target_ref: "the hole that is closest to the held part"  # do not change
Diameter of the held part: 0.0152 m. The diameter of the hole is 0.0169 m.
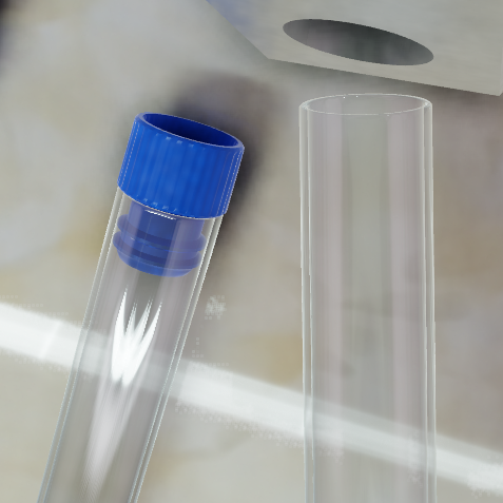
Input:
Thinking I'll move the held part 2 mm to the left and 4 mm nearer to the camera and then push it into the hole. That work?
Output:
No. Swing the held part's rear end 12° to the left, pivoting on its leading end. Then make that move, and guide it straight in.

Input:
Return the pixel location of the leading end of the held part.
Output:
(365, 105)

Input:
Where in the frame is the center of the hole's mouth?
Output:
(357, 43)

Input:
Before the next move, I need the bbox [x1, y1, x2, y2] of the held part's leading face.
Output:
[299, 93, 431, 115]

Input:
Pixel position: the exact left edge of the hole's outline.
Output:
(282, 28)

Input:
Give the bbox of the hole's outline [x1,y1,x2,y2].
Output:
[282, 19, 433, 65]

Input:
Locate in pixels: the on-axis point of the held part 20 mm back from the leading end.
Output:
(367, 279)

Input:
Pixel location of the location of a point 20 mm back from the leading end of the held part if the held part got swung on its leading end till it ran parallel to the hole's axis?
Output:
(330, 275)

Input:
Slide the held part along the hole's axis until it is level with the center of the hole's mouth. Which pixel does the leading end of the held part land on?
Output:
(375, 55)
